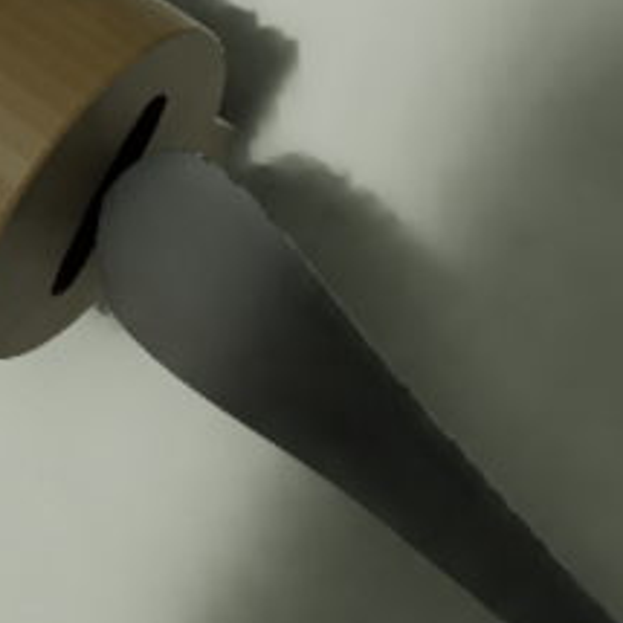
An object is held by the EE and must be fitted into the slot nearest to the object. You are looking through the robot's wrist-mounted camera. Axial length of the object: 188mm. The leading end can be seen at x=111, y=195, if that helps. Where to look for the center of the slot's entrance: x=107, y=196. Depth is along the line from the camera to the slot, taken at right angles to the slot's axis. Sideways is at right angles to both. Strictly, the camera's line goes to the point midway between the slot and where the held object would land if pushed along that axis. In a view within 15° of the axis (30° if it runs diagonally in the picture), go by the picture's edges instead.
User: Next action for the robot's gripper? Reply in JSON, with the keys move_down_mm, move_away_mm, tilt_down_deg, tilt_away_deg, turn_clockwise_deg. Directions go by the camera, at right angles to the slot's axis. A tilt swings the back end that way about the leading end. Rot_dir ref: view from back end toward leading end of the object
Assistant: {"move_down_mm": 0.4, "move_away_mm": 0.2, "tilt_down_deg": -5, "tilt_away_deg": 17, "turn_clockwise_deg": 0}
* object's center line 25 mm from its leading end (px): x=249, y=322
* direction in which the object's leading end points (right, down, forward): [-0.65, -0.44, 0.62]
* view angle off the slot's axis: 70°

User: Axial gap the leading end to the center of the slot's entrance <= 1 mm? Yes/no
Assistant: yes
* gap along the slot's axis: 0.03 cm
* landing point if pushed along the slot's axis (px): x=108, y=193
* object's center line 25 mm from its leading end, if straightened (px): x=284, y=319
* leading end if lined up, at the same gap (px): x=109, y=198
